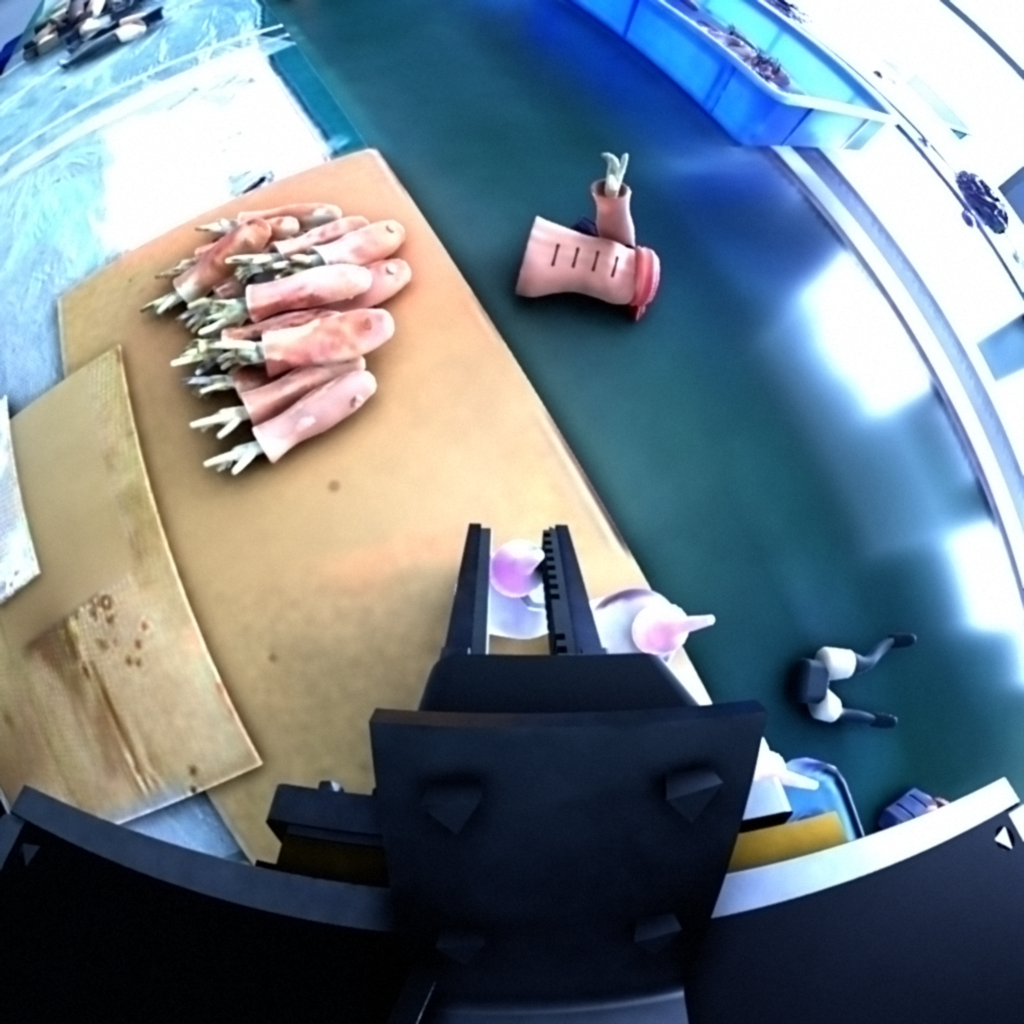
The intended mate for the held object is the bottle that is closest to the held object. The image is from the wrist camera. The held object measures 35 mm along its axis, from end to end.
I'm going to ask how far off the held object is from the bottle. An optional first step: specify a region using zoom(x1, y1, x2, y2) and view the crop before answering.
zoom(440, 470, 590, 620)
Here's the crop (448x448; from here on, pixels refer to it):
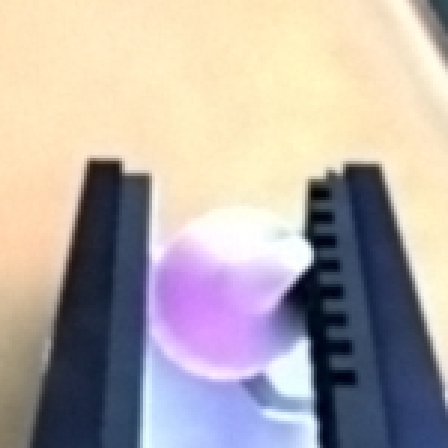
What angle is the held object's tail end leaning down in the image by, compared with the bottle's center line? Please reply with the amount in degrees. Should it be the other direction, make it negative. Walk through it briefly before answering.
Leading end at [221, 301]
30 mm back along its center line: [278, 261]
If it were straight, that would be at [282, 265]
The difference has a component of 4.8 px up in the image
At about 11.63 px/mm, that's 4.8 / 11.63 = 0.4 mm
Its tail end leans asin(0.4 / 30) = 1° that way, so its leading end points down in the image
So: -1
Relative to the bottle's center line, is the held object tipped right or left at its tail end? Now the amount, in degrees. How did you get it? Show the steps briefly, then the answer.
Leading end at [221, 301]
30 mm back along its center line: [278, 261]
If it were straight, that would be at [282, 265]
The difference has a component of 4.4 px left
At about 11.48 px/mm, that's 4.4 / 11.48 = 0.4 mm
Its tail end leans asin(0.4 / 30) = 1° that way, so its leading end points right
So: Left, 1°
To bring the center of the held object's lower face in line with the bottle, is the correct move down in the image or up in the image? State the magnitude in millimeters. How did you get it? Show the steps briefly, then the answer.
Leading end at [221, 301], bottle at [302, 353]
Gap along the axis ≈ 0.2 mm
Pushed straight on, it lands at [221, 301]
Its miss has a component of 51.6 px up in the image
Scale that way ≈ 9.49 px/mm
Offset = 51.6 / 9.49 = 5.4 mm
So: Down, 5.4 mm
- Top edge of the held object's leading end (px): [221, 222]
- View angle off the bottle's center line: 13°
